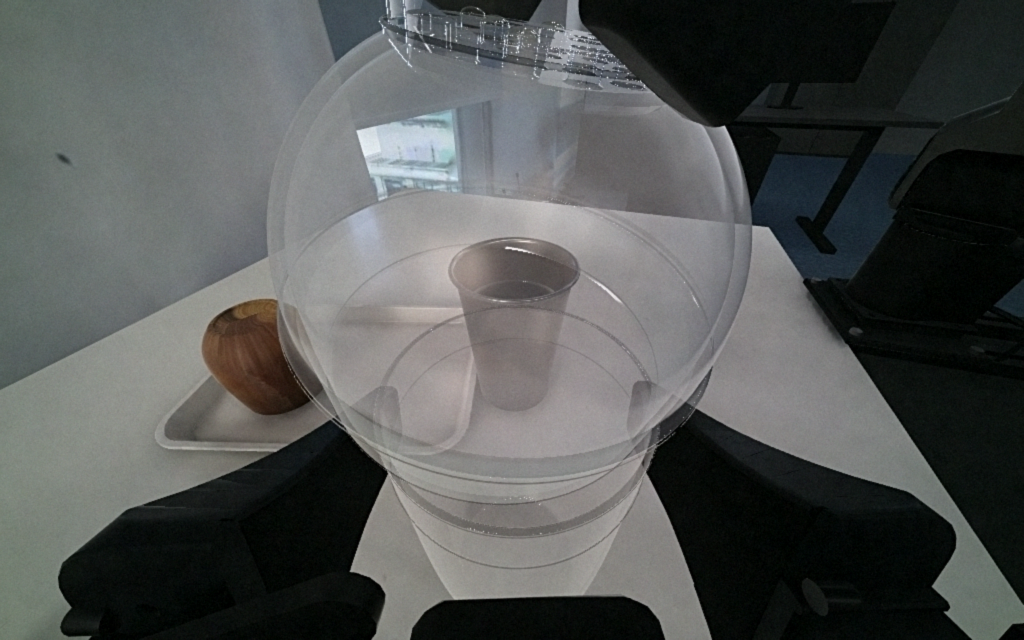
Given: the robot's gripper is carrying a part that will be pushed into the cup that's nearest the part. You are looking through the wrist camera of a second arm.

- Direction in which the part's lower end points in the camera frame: [-0.13, 0.70, 0.70]
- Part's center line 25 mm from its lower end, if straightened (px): x=496, y=241
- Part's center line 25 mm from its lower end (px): x=512, y=249
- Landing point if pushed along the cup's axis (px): x=502, y=395
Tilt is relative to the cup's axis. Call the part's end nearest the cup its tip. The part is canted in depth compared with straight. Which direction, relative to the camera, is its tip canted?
Away from the camera
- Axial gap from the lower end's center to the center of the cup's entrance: 25.3 mm
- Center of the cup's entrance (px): x=516, y=383
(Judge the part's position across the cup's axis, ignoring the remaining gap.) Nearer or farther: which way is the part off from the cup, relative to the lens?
Nearer
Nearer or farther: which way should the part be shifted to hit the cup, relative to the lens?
Farther
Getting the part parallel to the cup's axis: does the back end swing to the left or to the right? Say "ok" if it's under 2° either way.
Left
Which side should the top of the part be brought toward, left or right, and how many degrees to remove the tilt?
Left, 7°
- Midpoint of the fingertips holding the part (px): x=525, y=20
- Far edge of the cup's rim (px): x=513, y=307
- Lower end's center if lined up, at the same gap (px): x=516, y=320
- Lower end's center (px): x=500, y=331
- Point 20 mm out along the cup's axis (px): x=516, y=335
